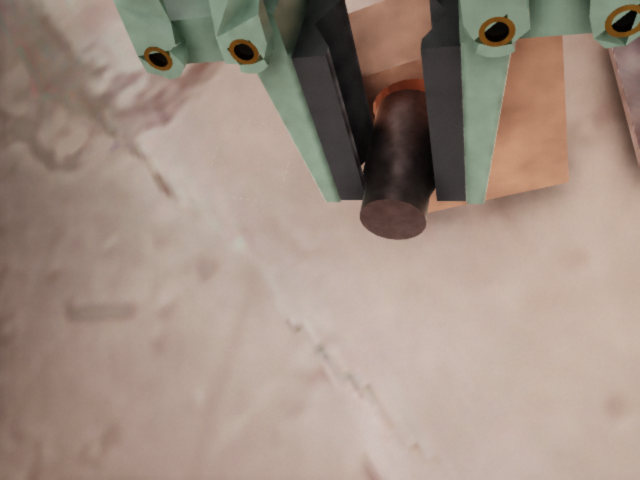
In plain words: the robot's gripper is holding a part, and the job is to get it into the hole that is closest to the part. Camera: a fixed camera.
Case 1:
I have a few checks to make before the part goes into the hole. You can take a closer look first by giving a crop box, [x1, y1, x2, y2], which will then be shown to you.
[270, 60, 540, 330]
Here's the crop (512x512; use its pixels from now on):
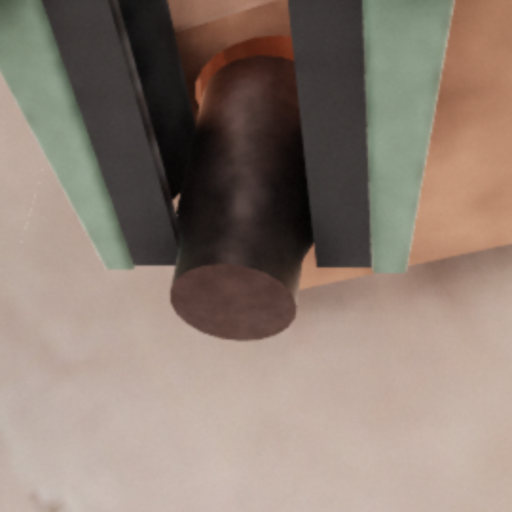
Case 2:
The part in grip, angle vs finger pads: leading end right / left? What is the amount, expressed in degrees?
right, 1°
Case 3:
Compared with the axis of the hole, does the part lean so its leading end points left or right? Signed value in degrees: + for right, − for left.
+11
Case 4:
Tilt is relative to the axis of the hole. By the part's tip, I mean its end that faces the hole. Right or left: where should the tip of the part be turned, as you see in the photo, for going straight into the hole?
left
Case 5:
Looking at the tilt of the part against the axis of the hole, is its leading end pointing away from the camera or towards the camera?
away
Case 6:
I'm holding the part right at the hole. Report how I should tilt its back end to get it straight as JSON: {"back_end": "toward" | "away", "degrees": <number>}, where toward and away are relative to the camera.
{"back_end": "away", "degrees": 8}
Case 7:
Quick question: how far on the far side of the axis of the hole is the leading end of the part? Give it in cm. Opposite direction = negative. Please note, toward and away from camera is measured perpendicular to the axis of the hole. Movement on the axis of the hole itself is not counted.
+0.06
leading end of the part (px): (266, 106)
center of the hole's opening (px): (264, 85)
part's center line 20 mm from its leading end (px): (249, 203)
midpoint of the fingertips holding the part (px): (255, 201)
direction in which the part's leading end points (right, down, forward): [0.21, -0.82, 0.54]
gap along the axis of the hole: 0.37 cm
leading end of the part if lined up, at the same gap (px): (266, 104)
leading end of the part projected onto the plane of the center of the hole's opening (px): (264, 88)
